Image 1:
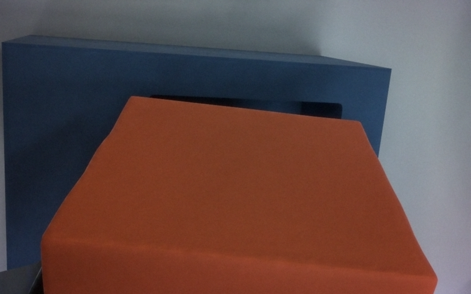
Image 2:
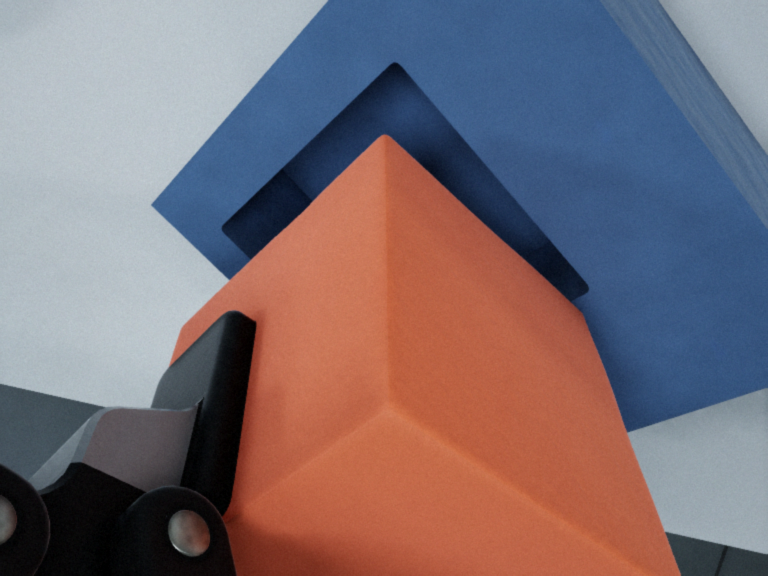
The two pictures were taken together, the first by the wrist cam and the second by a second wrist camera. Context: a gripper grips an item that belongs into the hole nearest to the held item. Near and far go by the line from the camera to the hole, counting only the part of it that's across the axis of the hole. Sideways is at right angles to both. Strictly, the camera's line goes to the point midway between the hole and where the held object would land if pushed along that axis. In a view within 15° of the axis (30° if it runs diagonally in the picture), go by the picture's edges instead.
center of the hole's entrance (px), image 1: [242, 199]
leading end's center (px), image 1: [233, 208]
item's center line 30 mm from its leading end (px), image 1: [229, 280]
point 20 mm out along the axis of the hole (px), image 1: [260, 224]
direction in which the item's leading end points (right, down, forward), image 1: [0.03, -0.45, 0.89]
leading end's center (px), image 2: [382, 319]
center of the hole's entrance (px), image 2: [390, 256]
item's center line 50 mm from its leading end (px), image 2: [386, 536]
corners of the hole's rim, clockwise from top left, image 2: [219, 228], [395, 59], [592, 290], [386, 392]
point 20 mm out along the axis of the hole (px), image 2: [358, 310]
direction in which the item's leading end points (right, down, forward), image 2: [-0.02, -0.62, 0.79]
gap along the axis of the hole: 0.0140 m
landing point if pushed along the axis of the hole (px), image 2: [402, 282]
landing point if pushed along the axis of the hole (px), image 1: [222, 192]

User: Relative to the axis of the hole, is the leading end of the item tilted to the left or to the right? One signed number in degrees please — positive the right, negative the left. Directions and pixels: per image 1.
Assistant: 16

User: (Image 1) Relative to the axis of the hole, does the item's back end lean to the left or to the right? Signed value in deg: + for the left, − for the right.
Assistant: 16

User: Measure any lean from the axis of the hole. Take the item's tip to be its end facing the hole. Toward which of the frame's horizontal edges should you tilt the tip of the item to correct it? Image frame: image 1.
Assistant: Toward the bottom edge

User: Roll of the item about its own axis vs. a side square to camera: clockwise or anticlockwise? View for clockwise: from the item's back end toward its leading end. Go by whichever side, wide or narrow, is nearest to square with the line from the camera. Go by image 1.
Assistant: clockwise

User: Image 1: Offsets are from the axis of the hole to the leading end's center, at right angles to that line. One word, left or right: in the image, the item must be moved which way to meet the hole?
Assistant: right

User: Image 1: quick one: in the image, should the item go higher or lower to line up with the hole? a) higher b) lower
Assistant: b

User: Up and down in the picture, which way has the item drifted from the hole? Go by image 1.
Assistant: Up
